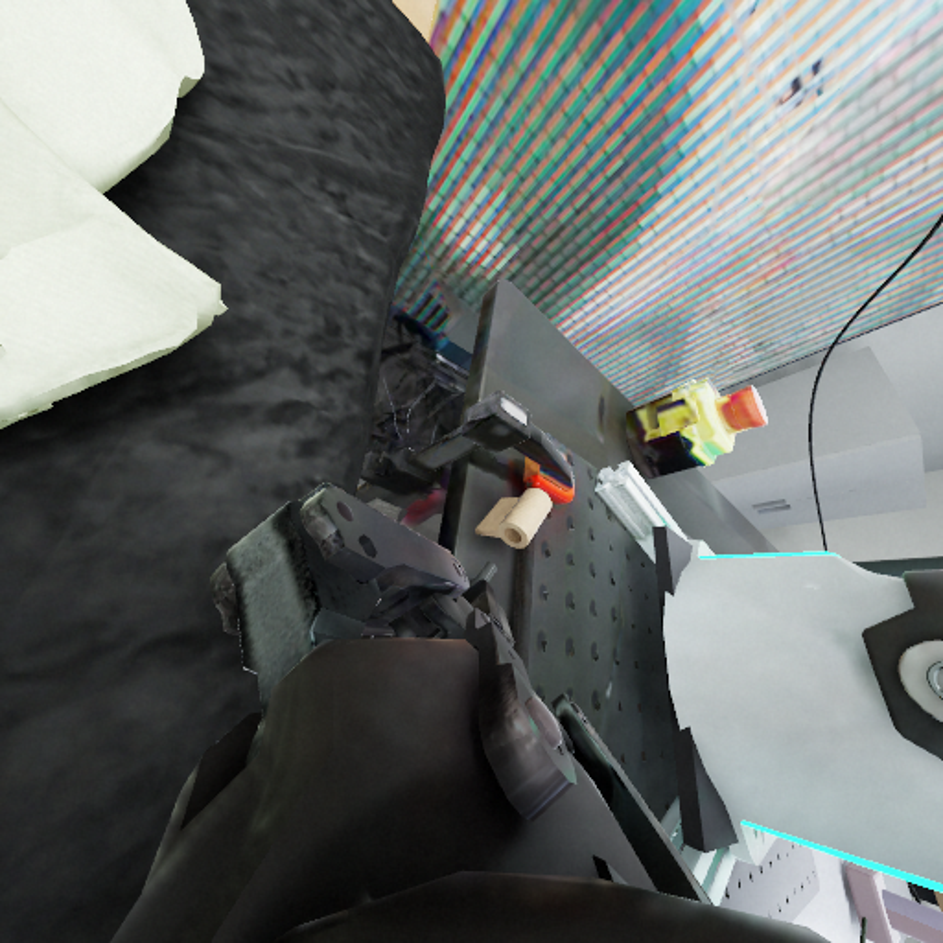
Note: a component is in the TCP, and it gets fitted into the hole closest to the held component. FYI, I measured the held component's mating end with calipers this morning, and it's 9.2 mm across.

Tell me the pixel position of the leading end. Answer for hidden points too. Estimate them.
(492, 565)
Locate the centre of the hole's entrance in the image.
(512, 535)
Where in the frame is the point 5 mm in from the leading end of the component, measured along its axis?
(486, 573)
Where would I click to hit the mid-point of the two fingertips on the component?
(477, 606)
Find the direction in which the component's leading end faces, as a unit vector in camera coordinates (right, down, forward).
[0.60, -0.66, 0.45]
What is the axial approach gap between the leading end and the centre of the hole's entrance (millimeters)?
22
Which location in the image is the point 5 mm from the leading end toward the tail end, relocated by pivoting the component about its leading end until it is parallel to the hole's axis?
(487, 572)
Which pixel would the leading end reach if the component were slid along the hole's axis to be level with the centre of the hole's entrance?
(512, 535)
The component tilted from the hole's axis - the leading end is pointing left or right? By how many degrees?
Hard to tell from this view: somewhere between 15° left and 17° right. I'd look again from closer, or from another side.
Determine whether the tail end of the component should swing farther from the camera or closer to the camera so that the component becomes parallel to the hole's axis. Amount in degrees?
Hard to tell from this view: somewhere between 44° closer and 13° closer. I'd look again from closer, or from another side.
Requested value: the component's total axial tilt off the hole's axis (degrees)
16
